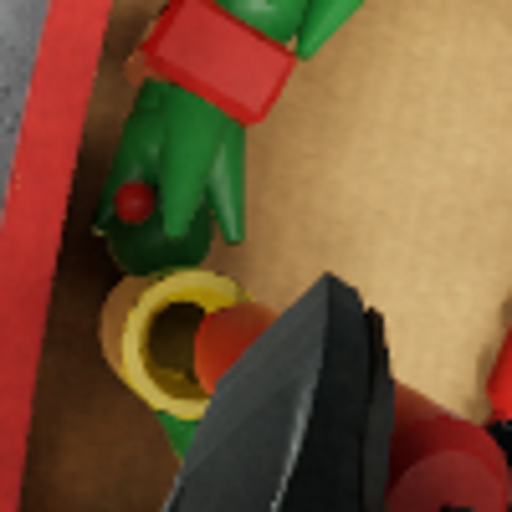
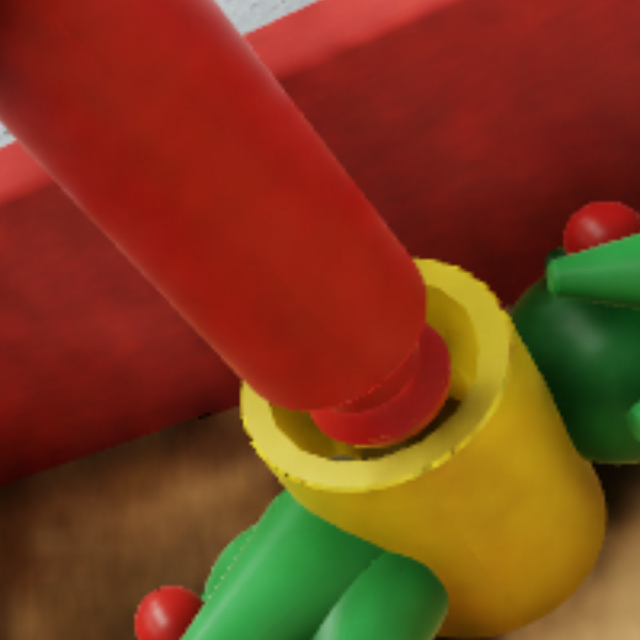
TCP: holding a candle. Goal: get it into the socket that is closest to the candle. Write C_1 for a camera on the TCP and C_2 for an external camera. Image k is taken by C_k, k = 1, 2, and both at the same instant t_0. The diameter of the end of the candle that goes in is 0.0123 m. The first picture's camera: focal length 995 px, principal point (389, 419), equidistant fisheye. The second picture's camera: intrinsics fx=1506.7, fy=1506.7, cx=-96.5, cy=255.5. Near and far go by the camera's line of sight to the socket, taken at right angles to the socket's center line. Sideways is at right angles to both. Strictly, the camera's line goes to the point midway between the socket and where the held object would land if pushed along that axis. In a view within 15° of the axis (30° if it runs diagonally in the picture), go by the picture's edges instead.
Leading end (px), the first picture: (230, 341)
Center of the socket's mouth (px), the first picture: (196, 344)
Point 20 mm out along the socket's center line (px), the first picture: (227, 360)
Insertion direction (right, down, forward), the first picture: [-0.40, -0.19, 0.90]
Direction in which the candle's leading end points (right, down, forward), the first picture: [-0.38, -0.26, 0.89]
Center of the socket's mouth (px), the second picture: (369, 368)
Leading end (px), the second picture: (386, 390)
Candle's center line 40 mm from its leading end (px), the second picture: (127, 85)
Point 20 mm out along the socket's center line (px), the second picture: (274, 227)
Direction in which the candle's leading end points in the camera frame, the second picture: [0.62, 0.57, 0.55]
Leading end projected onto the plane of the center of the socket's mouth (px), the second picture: (397, 406)
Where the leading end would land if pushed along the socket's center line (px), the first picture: (226, 340)

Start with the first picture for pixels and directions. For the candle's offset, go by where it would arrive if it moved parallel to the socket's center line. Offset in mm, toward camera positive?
-4.2 mm

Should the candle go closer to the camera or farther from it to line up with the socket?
Closer

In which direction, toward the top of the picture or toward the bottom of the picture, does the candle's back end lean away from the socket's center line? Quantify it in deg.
Down, 4 deg

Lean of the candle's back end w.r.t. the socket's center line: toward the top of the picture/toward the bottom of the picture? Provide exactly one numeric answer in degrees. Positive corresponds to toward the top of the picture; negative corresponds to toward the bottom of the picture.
-4

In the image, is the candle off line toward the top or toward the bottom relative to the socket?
Toward the top

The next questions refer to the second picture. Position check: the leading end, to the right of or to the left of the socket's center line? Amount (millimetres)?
Right, 0.1 mm

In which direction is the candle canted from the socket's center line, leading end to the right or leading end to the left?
Right
